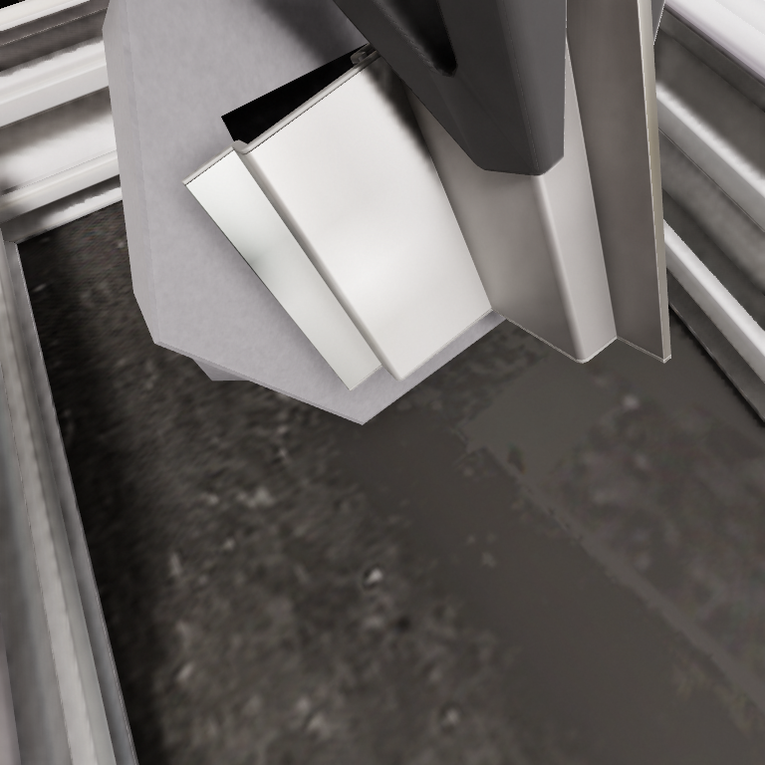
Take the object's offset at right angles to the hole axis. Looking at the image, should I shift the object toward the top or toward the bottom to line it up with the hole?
Shift it toward the top of the image.
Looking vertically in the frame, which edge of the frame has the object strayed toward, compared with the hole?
The bottom edge
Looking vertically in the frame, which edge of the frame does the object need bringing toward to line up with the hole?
The top edge
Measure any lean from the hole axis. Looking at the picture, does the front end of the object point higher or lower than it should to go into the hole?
higher
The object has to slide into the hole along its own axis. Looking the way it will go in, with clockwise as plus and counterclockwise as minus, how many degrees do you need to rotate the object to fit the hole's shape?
+8°
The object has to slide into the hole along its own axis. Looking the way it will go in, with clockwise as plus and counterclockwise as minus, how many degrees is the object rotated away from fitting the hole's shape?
-8°
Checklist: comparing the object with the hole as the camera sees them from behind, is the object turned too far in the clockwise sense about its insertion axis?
No
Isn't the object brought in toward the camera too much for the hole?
Yes
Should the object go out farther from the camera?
Yes
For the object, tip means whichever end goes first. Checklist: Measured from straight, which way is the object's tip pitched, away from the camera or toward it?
The tip is pitched 4° away from the camera.
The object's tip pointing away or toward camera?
away
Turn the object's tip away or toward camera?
toward
